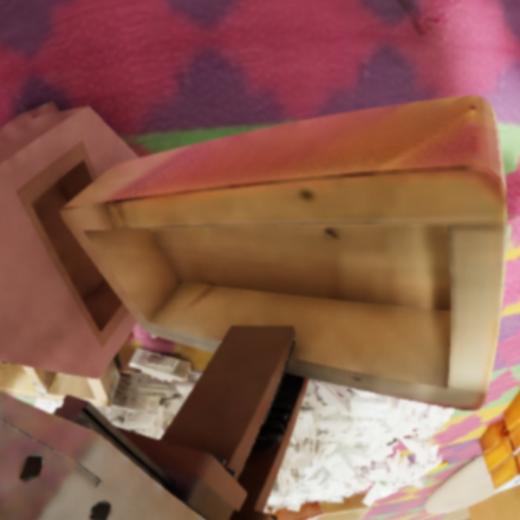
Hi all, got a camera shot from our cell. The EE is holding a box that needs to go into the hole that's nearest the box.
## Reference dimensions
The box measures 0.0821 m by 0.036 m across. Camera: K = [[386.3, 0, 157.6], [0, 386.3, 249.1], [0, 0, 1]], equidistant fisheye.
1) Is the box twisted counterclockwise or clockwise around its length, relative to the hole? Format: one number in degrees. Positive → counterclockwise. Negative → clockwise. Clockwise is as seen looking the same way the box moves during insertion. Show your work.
Across its leading end, its midline runs from (85,191) to (163,307)
Matched to the hole, that would run from (87,189) to (161,308)
So it's rolled about 2° counterclockwise
Answer: 2
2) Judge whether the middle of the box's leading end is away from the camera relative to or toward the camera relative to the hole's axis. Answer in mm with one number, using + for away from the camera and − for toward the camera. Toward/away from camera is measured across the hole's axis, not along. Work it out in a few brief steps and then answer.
Leading end at (126,253), hole at (91,250)
Gap along the axis ≈ 18.3 mm
Pushed straight in, it lands at (99,250)
Its miss has a component of 8.3 px away from the camera
Scale that way ≈ 1.25 px/mm
Offset = 8.3 / 1.25 = 6.6 mm
Answer: 6.6
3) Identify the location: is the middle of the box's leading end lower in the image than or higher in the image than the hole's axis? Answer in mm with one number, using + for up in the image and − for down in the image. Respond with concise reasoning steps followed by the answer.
Leading end at (126,253), hole at (91,250)
Gap along the axis ≈ 18.3 mm
Pushed straight in, it lands at (99,250)
Its miss has a component of 1.5 px up in the image
Scale that way ≈ 1.89 px/mm
Offset = 1.5 / 1.89 = 0.8 mm
Answer: 0.8
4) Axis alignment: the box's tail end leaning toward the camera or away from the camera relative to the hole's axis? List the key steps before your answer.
If it were straight, the box would be seen about 53° from end-on
It's seen about 35° from end-on
Its tail end leans 53 - 35 = 18° toward the camera, so its leading end points away from the camera
Answer: Toward
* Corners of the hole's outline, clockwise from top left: (30,203), (83,159), (136,285), (100,332)
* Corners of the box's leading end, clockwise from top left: (58,214), (110,170), (181,284), (143,330)
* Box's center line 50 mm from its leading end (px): (196,257)
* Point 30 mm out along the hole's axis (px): (137,256)
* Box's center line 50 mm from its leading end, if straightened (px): (217,264)
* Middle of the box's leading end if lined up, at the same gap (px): (118,254)
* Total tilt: 18°
